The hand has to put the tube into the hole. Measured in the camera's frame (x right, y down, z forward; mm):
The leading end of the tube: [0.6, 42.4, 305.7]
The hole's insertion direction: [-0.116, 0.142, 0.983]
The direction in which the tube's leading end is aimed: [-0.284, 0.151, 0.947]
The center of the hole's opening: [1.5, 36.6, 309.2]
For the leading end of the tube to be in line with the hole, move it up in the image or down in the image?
Up

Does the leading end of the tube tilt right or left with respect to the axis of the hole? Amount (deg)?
10° left

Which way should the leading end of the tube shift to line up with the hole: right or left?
Right

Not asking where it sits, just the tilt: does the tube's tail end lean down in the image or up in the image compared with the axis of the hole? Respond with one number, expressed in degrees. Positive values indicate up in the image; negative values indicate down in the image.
+1
